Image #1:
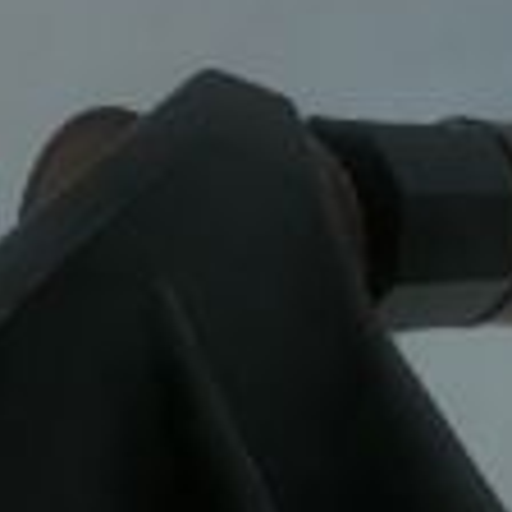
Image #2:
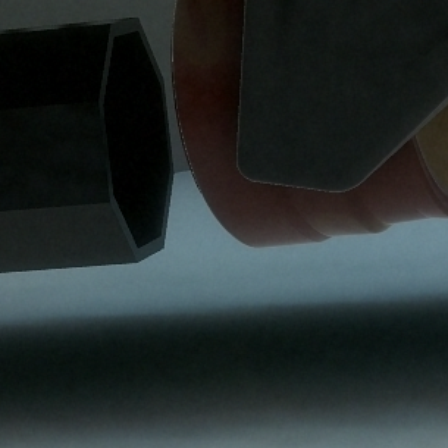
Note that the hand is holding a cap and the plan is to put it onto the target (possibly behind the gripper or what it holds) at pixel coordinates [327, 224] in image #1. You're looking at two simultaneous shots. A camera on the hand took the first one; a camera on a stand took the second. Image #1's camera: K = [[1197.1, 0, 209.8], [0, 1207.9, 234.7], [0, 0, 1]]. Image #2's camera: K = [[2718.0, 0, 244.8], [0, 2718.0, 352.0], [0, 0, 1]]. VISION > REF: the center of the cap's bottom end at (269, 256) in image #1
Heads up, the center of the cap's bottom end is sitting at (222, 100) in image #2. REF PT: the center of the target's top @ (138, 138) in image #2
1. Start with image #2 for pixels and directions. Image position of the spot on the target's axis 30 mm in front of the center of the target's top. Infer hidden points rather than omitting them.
(415, 114)
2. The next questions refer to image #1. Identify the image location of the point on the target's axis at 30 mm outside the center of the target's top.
(110, 227)
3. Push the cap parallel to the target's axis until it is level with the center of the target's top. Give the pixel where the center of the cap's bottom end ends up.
(329, 254)
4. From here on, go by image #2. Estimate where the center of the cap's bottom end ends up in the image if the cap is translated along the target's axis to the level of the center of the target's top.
(140, 108)
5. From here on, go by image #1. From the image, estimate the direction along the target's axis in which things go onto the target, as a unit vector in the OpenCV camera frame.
[0.82, -0.02, 0.57]
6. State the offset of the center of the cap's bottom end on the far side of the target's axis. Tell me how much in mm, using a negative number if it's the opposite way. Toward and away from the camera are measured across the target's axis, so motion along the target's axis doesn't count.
-0.2
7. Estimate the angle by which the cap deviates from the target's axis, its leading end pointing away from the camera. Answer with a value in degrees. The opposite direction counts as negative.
7
